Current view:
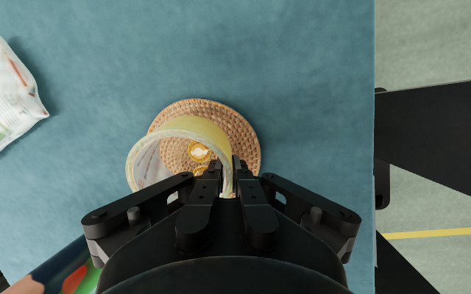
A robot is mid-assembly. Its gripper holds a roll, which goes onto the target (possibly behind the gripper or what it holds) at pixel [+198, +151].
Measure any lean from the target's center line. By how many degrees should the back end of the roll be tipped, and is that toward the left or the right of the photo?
10°, toward the left.
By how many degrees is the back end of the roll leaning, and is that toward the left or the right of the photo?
10°, toward the right.
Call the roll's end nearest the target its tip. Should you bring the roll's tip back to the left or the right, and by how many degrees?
The right, 10°
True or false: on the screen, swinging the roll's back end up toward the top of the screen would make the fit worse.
False
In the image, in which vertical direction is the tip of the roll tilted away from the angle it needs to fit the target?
Up
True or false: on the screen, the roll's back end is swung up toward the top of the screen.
False
